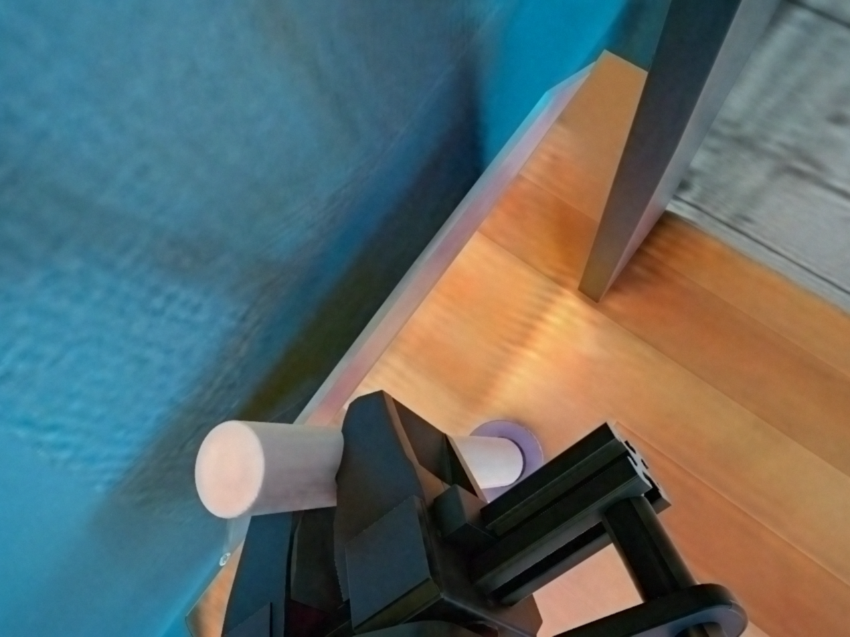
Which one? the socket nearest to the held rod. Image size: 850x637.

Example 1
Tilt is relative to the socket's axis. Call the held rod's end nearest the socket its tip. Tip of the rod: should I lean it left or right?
Left.
